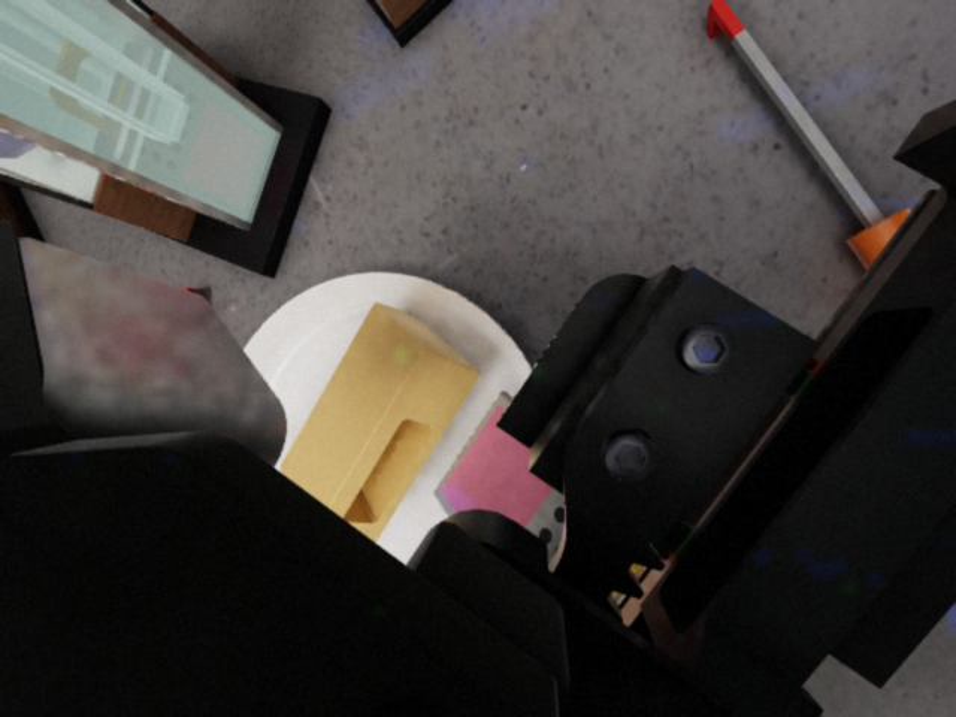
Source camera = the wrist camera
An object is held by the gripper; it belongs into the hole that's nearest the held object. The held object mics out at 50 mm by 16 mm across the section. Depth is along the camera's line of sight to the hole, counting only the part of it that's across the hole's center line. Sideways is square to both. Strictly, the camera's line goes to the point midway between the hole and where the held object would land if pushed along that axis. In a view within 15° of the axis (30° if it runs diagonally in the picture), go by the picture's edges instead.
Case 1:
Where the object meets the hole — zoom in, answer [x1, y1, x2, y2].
[270, 260, 640, 630]
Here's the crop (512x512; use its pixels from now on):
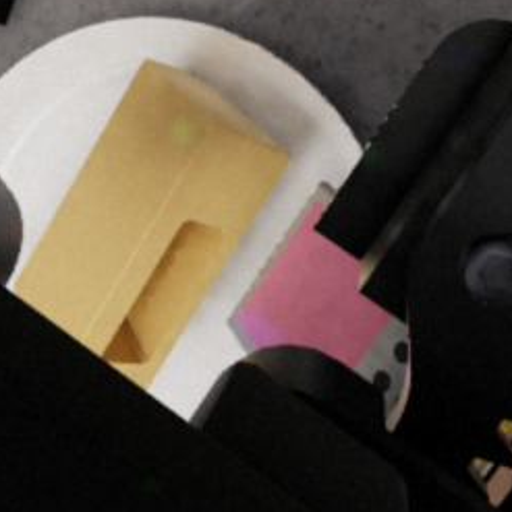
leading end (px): (287, 256)
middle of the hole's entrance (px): (164, 295)
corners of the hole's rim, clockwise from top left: (185, 218), (229, 230), (146, 364), (97, 361)
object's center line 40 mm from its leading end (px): (378, 357)
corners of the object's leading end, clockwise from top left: (318, 176), (352, 192), (259, 328), (220, 323)
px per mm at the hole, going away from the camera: 2.3
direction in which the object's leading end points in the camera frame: [-0.53, -0.45, 0.72]
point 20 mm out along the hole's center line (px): (192, 340)
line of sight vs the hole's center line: 47.0°
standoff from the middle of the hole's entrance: 21.9 mm
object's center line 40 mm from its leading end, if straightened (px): (379, 354)

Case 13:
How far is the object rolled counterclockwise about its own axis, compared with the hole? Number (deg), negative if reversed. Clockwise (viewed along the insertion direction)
-0.9

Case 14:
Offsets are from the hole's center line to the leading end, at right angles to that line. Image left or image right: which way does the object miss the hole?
Image right

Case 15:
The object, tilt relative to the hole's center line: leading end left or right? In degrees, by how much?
right, 0.9°

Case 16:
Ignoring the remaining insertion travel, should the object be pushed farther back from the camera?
Yes.
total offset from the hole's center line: 34.8 mm
